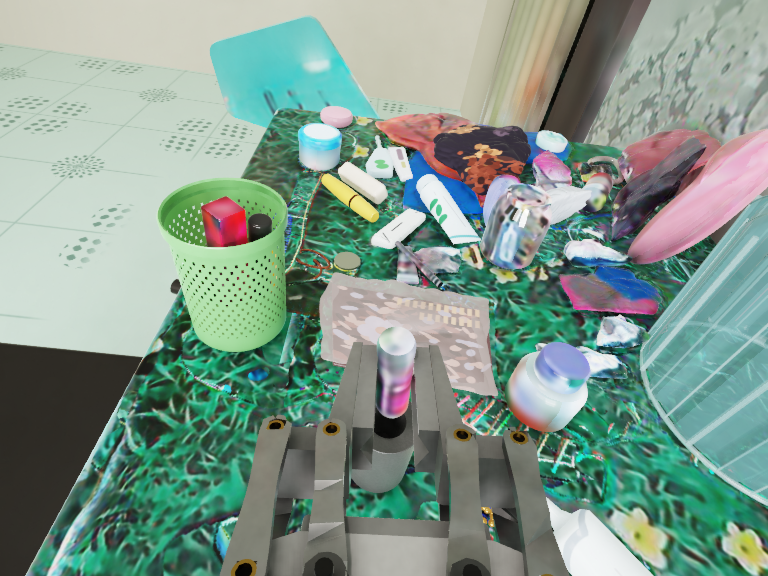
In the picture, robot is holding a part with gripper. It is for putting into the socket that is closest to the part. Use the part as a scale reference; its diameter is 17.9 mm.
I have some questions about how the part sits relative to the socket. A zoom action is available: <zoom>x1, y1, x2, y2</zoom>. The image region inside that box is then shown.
<zoom>340, 340, 480, 480</zoom>
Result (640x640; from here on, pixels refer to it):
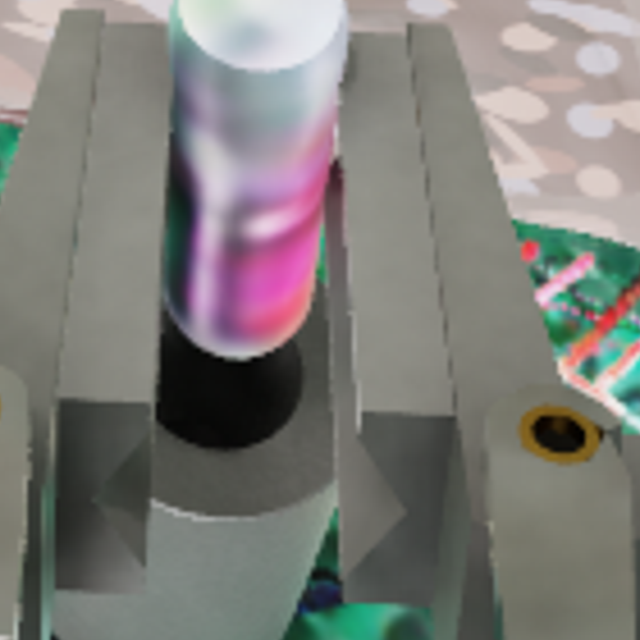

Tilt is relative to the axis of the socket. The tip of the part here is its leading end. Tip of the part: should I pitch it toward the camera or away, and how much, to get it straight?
Toward, 4°

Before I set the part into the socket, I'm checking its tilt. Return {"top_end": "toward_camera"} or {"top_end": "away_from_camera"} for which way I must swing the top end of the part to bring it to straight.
{"top_end": "away_from_camera"}
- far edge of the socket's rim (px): [238, 295]
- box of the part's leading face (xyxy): [166, 234, 307, 361]
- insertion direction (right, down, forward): [-0.13, 0.71, 0.69]
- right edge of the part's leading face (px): [305, 313]
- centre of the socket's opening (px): [219, 368]
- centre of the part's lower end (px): [236, 296]

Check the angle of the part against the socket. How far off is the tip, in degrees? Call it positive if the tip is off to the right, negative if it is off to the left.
+5°
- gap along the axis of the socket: 18.3 mm
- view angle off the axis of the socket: 30 degrees
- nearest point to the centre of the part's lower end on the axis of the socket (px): [239, 293]
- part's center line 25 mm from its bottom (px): [245, 186]
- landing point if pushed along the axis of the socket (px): [216, 371]
